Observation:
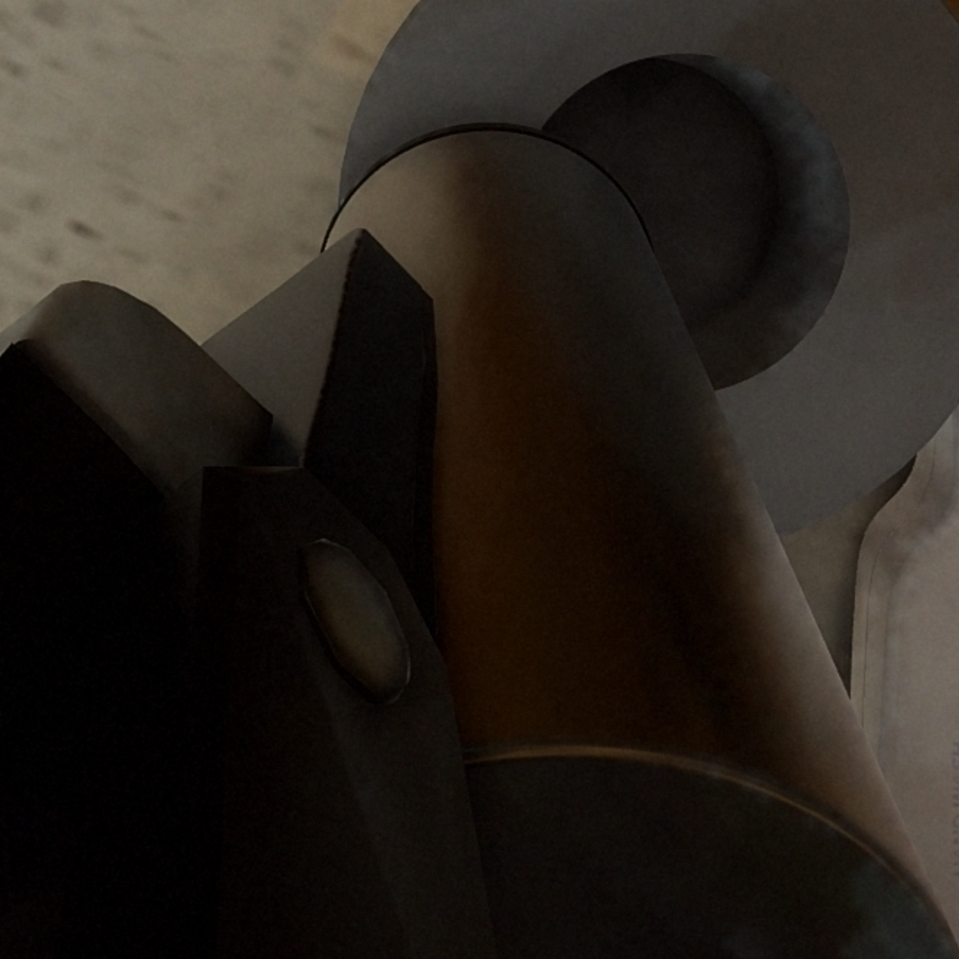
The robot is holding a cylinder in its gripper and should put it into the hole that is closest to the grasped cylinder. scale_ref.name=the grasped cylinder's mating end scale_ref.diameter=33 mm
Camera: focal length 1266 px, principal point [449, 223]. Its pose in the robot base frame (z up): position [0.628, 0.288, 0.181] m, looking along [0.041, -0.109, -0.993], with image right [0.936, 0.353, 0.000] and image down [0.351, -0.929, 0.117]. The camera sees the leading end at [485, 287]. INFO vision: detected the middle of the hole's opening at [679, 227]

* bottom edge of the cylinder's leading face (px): [484, 438]
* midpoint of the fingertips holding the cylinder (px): [435, 537]
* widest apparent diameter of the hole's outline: 346 px
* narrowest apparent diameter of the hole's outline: 335 px
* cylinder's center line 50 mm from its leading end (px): [512, 598]
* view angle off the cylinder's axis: 22 deg
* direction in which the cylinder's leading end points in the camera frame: [0.00, -0.32, 0.95]

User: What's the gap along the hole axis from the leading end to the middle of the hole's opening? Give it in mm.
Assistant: Can't tell exactly when looking along the axis: roughly 11 to 26 mm. A look from the side would settle it.
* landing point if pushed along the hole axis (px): [482, 266]
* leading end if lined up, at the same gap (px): [704, 243]

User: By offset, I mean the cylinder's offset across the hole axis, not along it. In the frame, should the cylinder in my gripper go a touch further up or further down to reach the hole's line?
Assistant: up

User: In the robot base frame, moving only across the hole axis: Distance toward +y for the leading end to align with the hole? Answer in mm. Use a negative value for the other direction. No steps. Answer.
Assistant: 11

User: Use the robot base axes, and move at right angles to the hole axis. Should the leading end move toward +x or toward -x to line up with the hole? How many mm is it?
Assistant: +x, 18 mm

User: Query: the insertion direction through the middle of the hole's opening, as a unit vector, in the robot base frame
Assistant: [0.00, 0.00, -1.00]

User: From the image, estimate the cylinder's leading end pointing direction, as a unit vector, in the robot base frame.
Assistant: [-0.08, 0.20, -0.98]

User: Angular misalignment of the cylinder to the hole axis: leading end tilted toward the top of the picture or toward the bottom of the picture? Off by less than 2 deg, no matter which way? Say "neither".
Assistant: up

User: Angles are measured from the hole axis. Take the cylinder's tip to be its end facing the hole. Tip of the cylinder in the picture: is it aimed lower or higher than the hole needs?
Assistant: higher

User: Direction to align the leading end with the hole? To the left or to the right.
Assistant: right

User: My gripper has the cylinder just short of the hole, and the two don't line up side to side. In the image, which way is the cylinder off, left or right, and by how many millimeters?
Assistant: Left, 21 mm

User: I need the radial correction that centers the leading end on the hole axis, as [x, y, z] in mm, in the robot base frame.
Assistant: [18.2, 11.4, 0.0]
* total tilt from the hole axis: 12 deg
